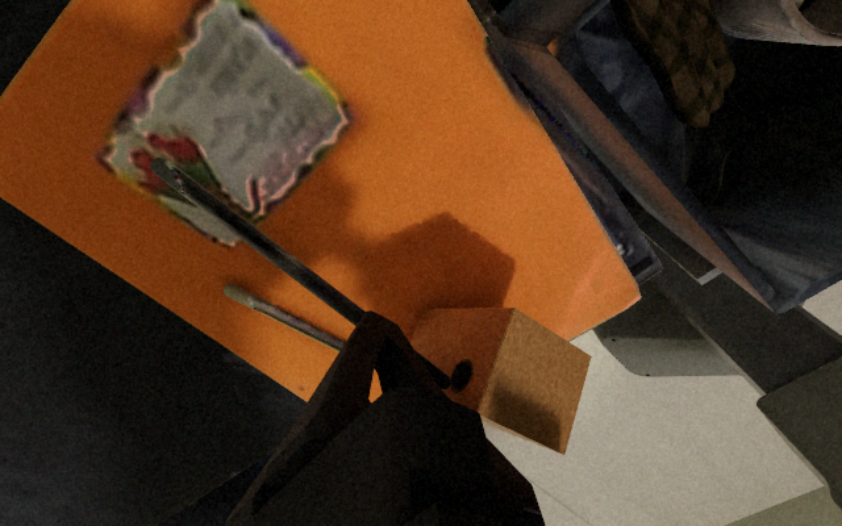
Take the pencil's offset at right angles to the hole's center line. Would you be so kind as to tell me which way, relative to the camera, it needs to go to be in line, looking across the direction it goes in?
Toward the camera

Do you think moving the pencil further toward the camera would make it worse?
No

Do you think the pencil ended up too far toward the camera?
No

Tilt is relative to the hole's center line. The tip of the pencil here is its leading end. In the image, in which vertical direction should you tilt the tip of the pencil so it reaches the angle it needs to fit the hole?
Up

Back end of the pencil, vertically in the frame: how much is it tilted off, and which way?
10°, up

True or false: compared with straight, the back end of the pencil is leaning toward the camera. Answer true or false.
false

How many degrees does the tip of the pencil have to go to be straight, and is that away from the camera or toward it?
11°, away from the camera

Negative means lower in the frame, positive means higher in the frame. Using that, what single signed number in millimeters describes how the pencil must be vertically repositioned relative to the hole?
+5.8 mm
